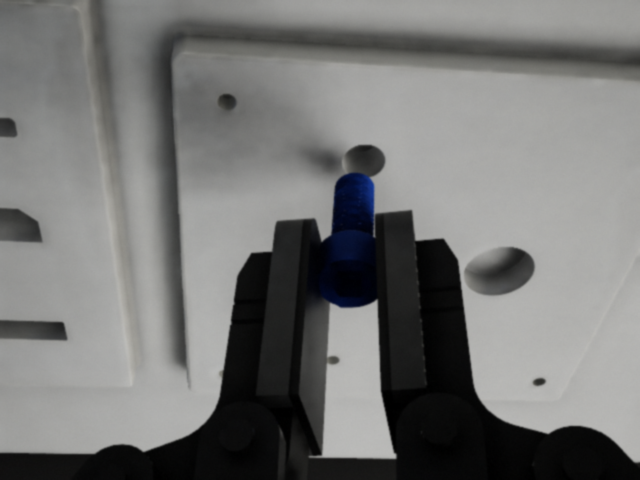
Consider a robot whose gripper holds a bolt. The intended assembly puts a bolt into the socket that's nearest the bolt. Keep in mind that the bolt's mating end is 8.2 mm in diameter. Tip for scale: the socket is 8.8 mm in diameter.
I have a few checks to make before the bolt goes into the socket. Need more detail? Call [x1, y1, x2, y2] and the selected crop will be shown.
[250, 100, 450, 300]
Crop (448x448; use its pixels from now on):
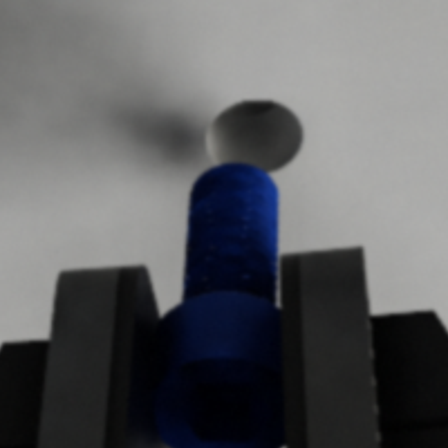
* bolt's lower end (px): (234, 196)
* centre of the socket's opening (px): (254, 139)
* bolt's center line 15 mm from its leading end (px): (229, 304)
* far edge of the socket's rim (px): (258, 175)
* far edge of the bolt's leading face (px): (238, 230)
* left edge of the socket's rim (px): (207, 144)
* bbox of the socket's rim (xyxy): [208, 101, 301, 174]
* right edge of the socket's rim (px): (301, 133)
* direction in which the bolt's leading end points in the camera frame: [0.06, -0.67, 0.74]
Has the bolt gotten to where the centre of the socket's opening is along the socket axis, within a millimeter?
no
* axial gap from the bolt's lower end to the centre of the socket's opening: 6 mm
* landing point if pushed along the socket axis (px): (229, 155)
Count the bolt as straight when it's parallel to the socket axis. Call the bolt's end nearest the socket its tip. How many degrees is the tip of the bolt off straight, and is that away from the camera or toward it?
2°, away from the camera
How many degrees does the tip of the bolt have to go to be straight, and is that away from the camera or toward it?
2°, toward the camera
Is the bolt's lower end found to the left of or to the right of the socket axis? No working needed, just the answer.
left
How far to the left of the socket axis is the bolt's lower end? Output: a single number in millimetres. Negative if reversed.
3
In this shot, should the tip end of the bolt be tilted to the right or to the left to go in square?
It should be tilted to the left.
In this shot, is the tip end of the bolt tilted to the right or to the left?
It's tilted to the right.
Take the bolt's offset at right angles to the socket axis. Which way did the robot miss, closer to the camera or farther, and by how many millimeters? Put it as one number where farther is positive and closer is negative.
+2 mm
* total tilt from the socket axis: 6 deg
